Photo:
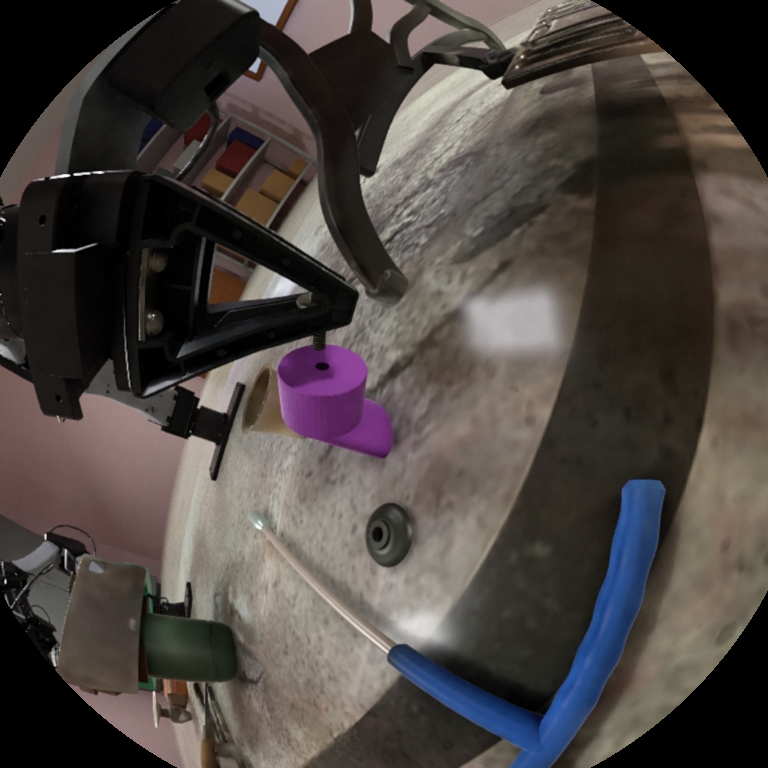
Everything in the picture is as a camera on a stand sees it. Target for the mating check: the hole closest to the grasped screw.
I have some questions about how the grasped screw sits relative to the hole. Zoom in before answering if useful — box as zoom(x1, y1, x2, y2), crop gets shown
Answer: zoom(260, 290, 380, 410)
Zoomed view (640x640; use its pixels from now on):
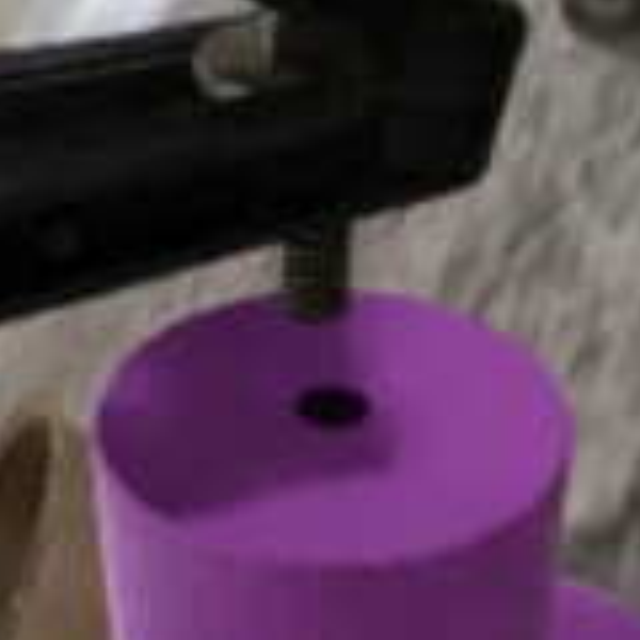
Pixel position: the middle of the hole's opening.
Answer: (333,407)
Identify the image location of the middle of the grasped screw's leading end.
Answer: (314,313)
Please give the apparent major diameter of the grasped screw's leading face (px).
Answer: 71 px
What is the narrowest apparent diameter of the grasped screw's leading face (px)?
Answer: 36 px
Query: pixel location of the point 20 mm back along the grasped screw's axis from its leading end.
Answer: (324,85)
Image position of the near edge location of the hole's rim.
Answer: (333,429)
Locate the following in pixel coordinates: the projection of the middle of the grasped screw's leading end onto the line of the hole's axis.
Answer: (334,303)
